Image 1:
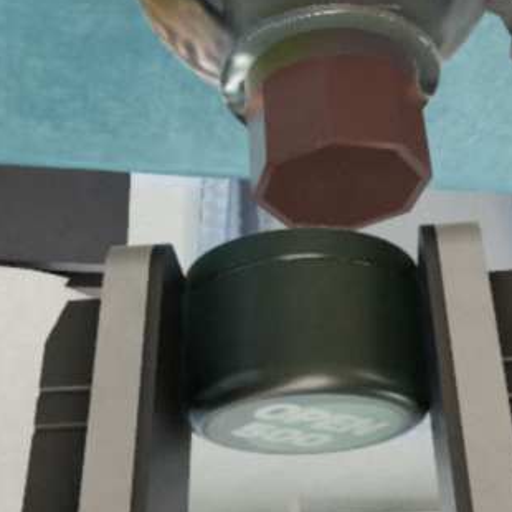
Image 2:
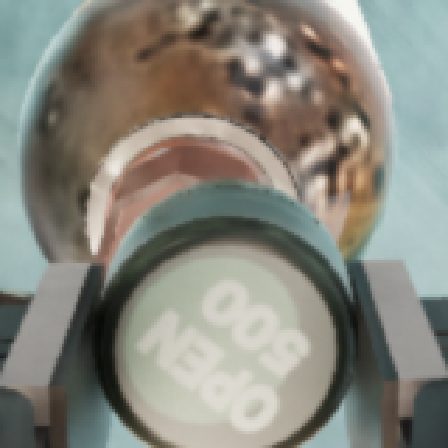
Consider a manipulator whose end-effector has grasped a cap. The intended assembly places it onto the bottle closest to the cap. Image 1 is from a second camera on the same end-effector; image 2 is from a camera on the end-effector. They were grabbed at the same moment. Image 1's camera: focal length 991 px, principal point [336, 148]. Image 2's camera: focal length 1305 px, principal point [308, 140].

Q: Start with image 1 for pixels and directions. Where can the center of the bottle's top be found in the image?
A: [341, 188]
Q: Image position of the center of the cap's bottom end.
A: [301, 279]
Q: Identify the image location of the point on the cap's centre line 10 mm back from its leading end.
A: [304, 354]
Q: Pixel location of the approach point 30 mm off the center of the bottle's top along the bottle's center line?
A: [361, 404]
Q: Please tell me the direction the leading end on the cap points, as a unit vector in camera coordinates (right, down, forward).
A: [-0.05, -0.85, 0.52]
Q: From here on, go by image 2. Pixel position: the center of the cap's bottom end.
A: [228, 295]
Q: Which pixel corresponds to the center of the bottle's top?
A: [185, 260]
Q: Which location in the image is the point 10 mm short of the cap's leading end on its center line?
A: [227, 323]
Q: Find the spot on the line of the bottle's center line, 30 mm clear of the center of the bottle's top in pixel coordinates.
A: [168, 350]
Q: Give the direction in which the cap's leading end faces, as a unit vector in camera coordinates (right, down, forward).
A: [-0.05, -0.21, 0.98]
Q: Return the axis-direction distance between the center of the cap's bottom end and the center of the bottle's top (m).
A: 0.013
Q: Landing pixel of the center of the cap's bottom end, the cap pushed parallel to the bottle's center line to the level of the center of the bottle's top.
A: [231, 260]
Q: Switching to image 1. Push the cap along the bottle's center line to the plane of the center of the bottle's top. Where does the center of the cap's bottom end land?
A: [296, 192]
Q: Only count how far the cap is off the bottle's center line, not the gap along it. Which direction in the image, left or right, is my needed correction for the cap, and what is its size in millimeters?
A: Right, 6 mm
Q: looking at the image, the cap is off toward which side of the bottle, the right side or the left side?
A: the left side
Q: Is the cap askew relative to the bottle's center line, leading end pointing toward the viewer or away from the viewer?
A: Toward
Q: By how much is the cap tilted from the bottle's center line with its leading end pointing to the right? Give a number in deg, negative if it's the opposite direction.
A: 1
